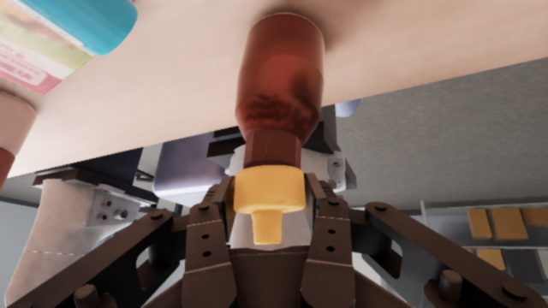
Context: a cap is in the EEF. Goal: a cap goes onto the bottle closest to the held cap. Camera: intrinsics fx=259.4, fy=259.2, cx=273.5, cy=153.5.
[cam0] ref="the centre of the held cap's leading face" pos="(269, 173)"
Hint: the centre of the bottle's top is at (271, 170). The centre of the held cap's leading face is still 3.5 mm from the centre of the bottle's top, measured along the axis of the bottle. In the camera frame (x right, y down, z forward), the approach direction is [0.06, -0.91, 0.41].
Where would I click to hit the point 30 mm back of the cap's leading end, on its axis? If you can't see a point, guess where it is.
(271, 226)
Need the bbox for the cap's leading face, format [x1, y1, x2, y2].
[235, 164, 303, 181]
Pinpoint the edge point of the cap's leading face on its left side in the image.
(235, 174)
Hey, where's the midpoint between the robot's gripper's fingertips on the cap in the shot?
(269, 192)
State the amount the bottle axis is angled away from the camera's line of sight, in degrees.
70°
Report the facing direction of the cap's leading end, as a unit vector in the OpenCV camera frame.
[-0.04, -0.95, 0.32]
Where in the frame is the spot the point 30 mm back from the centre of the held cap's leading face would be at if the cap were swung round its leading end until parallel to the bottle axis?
(266, 225)
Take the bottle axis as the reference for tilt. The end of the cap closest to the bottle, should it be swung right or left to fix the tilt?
It should be swung right.
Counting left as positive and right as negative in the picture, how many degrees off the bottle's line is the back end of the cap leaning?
-6°
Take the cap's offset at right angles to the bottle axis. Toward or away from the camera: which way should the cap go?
Away from the camera
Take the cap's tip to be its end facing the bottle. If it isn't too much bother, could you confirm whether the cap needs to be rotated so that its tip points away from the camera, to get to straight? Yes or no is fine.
Yes
